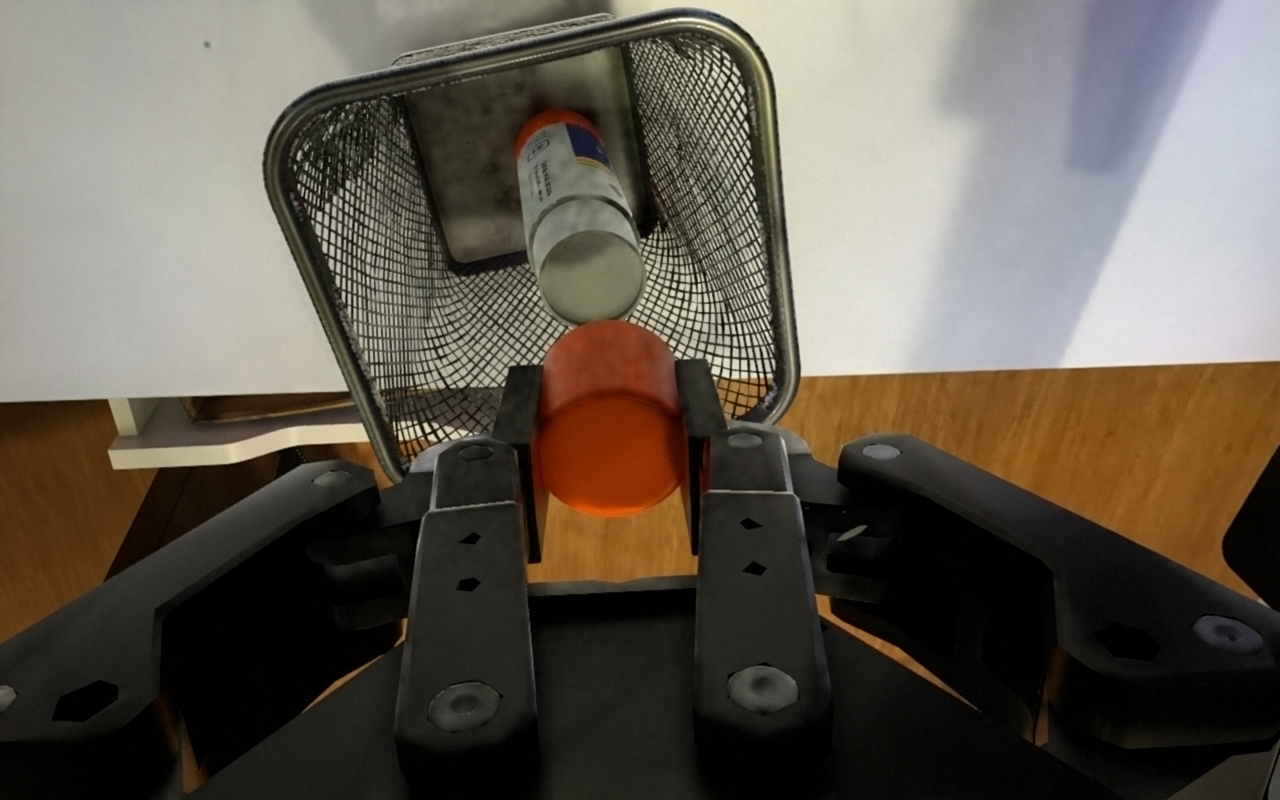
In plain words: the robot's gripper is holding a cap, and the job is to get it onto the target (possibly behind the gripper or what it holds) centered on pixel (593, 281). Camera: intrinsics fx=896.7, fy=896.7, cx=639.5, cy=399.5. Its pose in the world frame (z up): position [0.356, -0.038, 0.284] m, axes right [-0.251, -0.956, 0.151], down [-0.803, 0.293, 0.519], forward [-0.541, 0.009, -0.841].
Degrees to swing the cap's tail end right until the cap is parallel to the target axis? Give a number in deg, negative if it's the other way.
6
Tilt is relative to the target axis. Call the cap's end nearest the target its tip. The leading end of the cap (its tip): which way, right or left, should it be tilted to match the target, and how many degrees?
Left, 6°
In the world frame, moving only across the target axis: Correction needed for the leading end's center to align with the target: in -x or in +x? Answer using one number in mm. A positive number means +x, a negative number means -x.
7
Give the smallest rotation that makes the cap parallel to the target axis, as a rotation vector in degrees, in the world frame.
[6, -1, 0]
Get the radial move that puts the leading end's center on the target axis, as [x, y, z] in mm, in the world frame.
[7.5, -2.1, 0.0]
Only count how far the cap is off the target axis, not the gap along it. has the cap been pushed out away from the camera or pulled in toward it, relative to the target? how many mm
pushed out away from the camera, 8 mm
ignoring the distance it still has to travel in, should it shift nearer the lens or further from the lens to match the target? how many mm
nearer the lens, 8 mm
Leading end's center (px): (610, 382)
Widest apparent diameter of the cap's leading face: 141 px
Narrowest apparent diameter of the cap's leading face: 120 px
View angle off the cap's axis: 31 deg
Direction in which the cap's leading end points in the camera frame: [-0.05, -0.53, 0.84]
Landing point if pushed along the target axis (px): (593, 313)
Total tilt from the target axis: 6 deg
